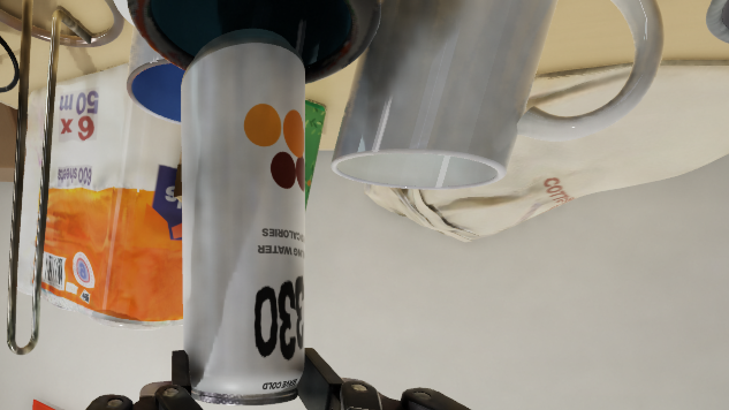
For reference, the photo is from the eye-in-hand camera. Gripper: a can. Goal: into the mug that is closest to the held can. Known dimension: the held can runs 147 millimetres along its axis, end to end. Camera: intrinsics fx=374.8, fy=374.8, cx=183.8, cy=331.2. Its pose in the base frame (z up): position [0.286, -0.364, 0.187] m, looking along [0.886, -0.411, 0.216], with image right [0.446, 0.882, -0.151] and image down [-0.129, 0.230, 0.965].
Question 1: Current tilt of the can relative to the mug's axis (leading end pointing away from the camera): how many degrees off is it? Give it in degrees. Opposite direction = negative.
+11

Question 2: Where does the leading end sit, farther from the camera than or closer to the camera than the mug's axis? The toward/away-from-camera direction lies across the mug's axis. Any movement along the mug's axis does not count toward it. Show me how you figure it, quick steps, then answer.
Leading end at [241, 67], mug at [245, 34]
Gap along the axis ≈ 11.0 mm
Pushed straight in, it lands at [245, 39]
Its miss has a component of 4.8 px farther from the camera
Scale that way ≈ 1.3 px/mm
Offset = 4.8 / 1.3 = 3.7 mm
Final answer: farther

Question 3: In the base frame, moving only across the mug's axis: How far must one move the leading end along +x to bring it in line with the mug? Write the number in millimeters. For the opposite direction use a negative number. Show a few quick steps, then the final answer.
Move right ≈ -0.6 mm, along [0.39, 0.92, 0.00]
Move farther from the camera ≈ -3.7 mm, along [0.92, -0.39, 0.00]
x: -0.6 × 0.39 + -3.7 × 0.92 = -3.6 mm
Final answer: -3.6

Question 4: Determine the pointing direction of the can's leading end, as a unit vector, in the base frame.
[0.10, -0.24, -0.96]

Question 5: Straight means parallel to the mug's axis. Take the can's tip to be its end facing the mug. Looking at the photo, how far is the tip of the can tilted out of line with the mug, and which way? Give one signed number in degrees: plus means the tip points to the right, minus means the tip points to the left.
-11°

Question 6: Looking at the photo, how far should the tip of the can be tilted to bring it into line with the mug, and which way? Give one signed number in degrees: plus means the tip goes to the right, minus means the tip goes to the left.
11°

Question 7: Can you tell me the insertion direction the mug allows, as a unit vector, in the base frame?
[0.00, 0.00, -1.00]

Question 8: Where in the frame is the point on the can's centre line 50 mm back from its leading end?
[243, 180]

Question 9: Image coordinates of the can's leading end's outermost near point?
[245, 26]

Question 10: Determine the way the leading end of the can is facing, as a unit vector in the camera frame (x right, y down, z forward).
[-0.02, -1.00, -0.02]

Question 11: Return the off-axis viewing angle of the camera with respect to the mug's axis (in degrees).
64°

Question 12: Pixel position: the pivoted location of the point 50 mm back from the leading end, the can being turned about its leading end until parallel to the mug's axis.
[221, 184]

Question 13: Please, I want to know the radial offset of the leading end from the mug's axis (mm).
3.7 mm
